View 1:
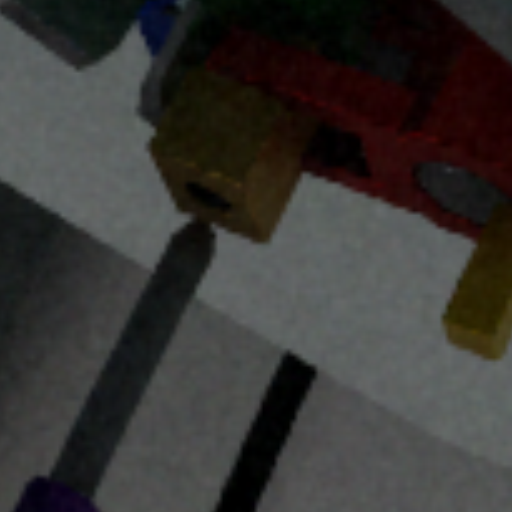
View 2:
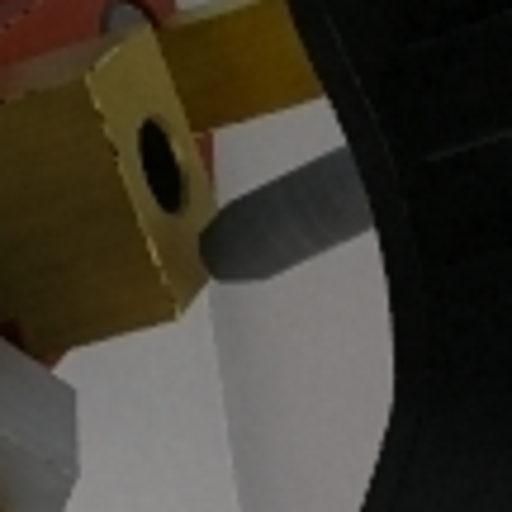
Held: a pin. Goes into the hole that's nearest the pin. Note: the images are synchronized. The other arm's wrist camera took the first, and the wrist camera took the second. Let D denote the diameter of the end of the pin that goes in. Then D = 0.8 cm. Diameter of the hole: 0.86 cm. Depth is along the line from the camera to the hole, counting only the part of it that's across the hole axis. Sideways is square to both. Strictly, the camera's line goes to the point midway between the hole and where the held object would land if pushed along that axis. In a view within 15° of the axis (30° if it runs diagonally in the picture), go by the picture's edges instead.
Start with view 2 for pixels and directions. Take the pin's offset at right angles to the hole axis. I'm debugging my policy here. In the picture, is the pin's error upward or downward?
Downward

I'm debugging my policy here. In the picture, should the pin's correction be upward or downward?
Upward

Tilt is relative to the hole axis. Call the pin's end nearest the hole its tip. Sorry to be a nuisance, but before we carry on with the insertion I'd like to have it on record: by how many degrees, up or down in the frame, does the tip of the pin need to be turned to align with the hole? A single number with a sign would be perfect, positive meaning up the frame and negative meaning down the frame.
+9°
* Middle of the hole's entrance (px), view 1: [207, 198]
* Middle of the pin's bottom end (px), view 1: [202, 227]
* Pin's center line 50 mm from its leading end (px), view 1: [71, 485]
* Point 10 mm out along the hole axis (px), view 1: [180, 251]
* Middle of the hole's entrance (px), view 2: [163, 166]
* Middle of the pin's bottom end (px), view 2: [210, 258]
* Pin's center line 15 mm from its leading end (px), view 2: [349, 190]
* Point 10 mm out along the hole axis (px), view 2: [261, 136]
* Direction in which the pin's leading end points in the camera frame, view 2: [-0.86, 0.45, 0.23]
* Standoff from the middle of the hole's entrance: 1.9 mm
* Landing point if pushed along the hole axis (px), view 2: [191, 264]
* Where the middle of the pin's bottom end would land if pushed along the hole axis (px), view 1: [207, 217]
